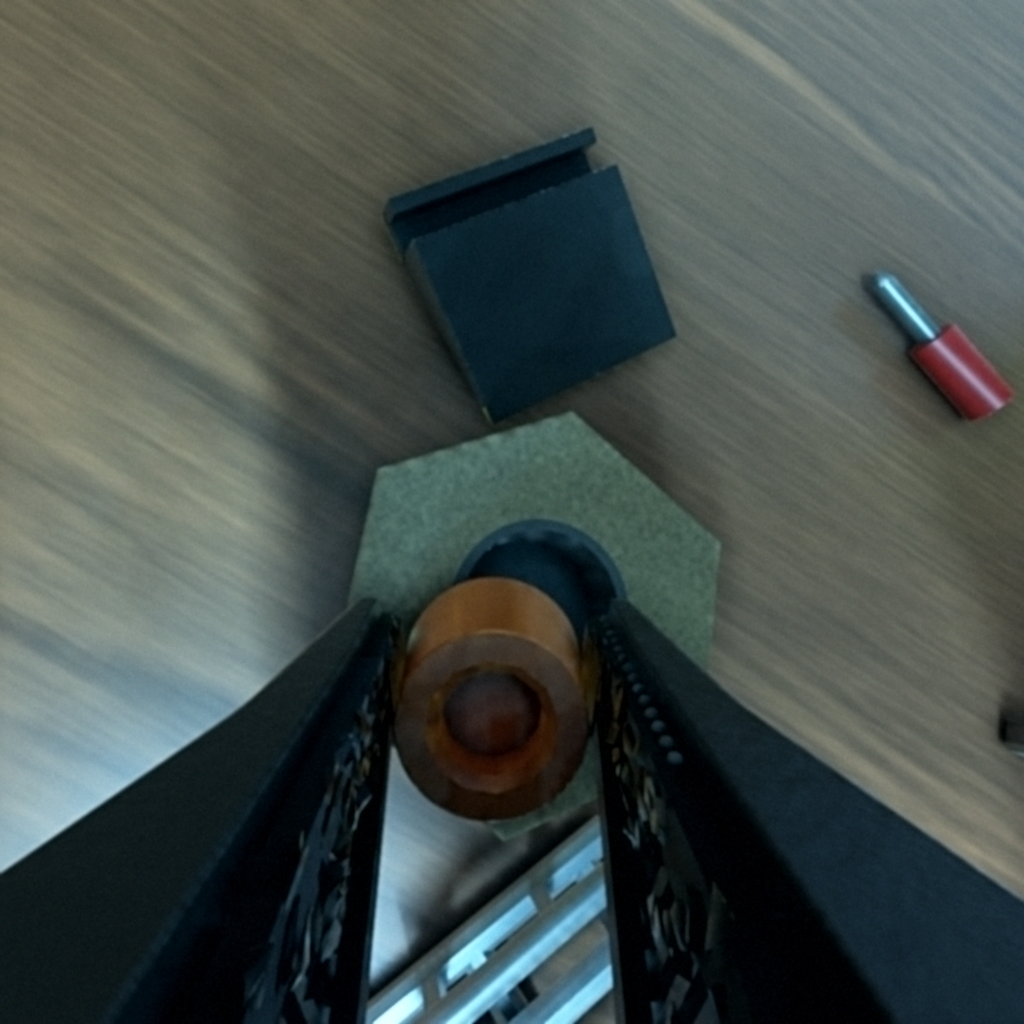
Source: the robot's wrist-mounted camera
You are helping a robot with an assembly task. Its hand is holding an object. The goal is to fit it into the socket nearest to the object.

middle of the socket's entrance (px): [541, 610]
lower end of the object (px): [493, 663]
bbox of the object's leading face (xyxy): [406, 577, 578, 748]
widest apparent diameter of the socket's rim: 166 px
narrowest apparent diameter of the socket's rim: 158 px
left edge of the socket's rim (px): [460, 609]
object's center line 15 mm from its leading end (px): [492, 692]
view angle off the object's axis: 16°
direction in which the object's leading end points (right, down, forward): [-0.03, -0.04, 1.00]
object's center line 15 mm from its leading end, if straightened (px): [509, 669]
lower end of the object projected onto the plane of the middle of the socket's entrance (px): [486, 661]

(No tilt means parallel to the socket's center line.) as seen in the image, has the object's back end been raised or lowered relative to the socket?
it's been lowered.

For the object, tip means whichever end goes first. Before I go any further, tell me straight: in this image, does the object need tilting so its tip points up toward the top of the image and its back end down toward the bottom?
No

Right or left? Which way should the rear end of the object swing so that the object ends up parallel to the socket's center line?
right

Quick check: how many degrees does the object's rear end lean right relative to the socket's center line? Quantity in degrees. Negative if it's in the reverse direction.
-10

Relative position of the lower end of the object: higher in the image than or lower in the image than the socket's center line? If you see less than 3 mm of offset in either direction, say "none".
lower
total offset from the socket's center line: 14 mm
